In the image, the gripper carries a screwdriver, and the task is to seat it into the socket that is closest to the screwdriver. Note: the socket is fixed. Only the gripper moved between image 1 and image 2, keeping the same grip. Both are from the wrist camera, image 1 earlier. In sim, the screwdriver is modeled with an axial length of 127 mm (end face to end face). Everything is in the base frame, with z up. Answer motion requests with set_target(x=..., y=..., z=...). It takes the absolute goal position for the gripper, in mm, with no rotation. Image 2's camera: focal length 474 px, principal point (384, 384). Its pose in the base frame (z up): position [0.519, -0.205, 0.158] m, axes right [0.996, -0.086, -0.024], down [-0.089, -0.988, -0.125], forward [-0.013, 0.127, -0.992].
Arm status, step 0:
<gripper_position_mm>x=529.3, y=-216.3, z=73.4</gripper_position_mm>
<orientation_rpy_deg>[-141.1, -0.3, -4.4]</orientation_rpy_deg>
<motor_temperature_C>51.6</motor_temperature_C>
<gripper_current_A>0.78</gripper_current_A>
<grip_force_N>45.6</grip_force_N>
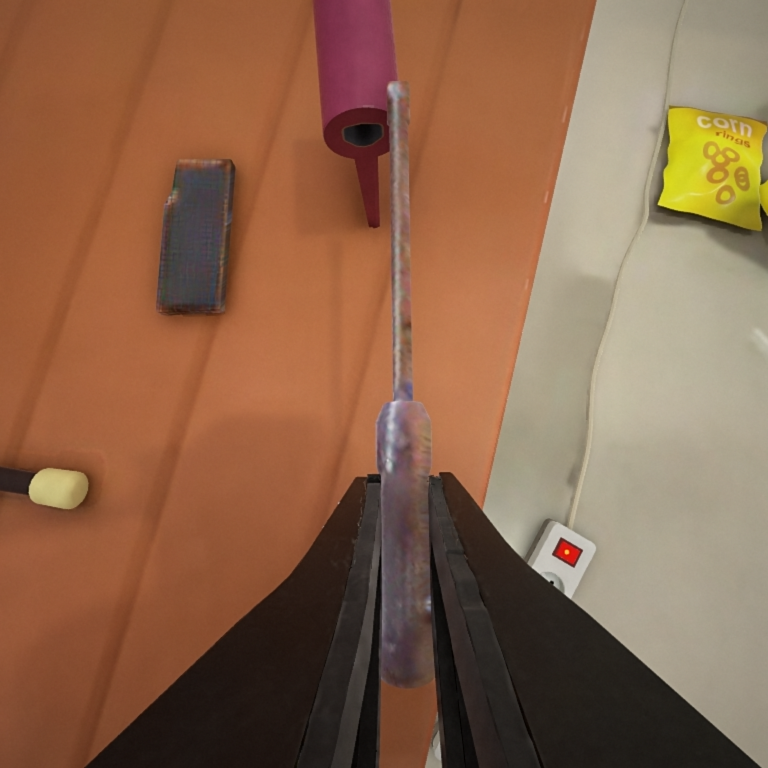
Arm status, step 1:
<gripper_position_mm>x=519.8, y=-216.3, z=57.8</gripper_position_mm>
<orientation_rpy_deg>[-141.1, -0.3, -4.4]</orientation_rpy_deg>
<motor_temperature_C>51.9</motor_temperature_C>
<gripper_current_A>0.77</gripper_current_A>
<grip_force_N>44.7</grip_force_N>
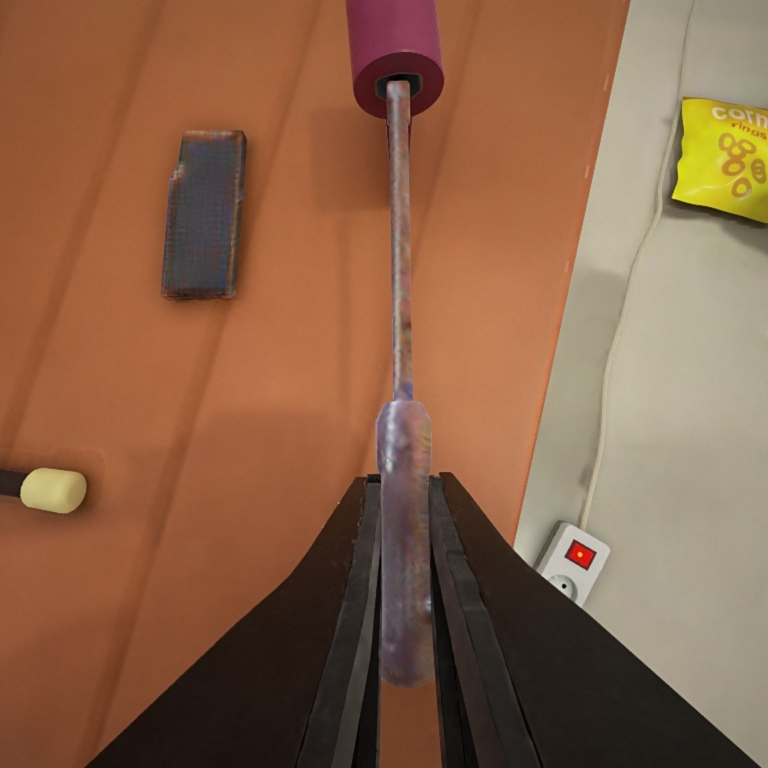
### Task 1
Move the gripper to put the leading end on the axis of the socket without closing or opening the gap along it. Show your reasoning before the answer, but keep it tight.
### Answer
Now at x=519.8, y=-216.3, z=57.8
Move by x=0.4, y=0.0, z=-3.4
x: 519.8 + 0.4 = 520.2
y: -216.3 + 0.0 = -216.3
z: 57.8 - 3.4 = 54.4
So: set_target(x=520.2, y=-216.3, z=54.4)
